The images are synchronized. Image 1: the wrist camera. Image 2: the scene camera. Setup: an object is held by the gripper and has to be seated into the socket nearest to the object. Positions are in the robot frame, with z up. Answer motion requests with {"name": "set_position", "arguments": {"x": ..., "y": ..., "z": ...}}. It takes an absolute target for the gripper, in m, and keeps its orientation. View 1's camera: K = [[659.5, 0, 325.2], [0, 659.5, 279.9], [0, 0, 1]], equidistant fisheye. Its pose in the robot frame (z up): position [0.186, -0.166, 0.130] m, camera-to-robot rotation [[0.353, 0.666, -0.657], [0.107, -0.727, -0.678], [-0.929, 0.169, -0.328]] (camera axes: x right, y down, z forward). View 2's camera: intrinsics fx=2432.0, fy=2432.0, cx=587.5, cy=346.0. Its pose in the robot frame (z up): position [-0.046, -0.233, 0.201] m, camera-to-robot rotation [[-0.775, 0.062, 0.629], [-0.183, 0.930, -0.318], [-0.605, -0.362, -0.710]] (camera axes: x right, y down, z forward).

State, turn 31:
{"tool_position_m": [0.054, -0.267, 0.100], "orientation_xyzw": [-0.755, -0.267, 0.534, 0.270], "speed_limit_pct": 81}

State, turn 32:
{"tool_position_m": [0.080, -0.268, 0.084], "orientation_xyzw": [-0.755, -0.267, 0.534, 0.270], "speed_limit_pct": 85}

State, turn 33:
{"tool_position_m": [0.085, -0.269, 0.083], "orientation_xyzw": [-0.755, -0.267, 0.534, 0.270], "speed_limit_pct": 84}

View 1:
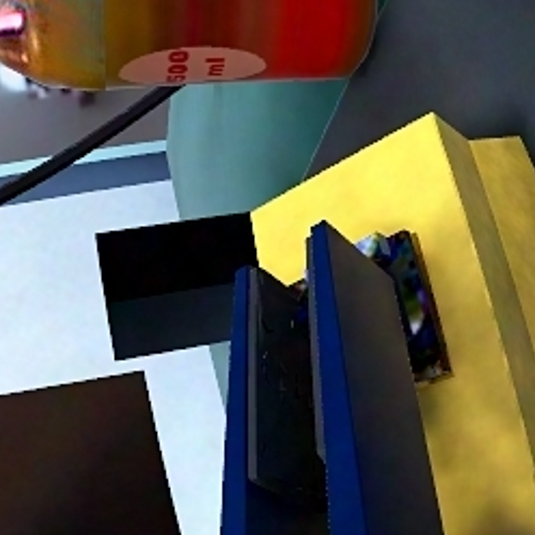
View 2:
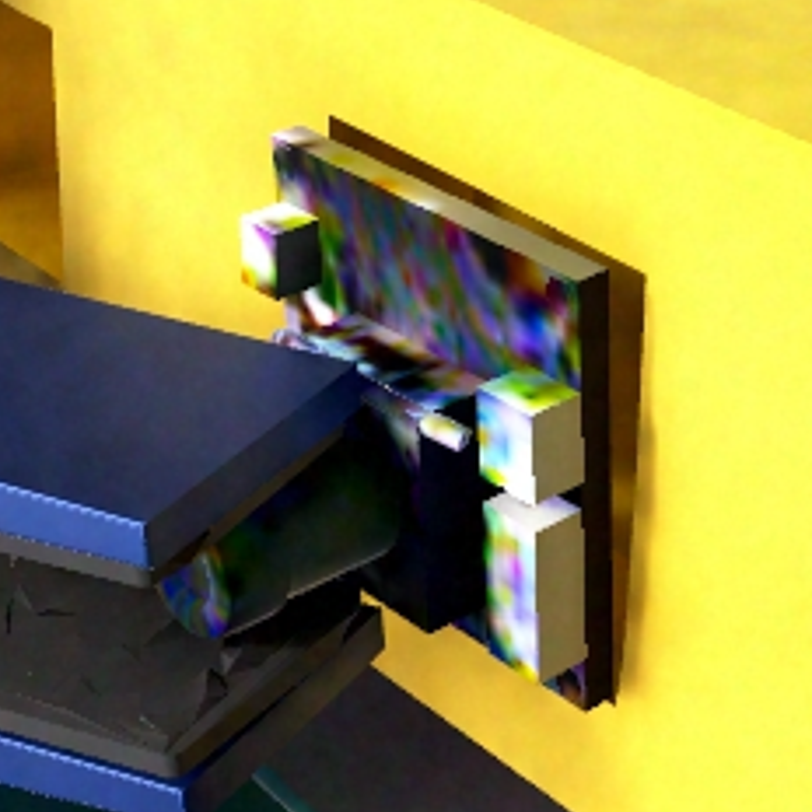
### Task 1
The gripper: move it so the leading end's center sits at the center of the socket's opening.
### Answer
{"name": "set_position", "arguments": {"x": 0.085, "y": -0.270, "z": 0.081}}

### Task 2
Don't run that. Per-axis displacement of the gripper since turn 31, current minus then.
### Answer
[0.031, -0.002, -0.017]
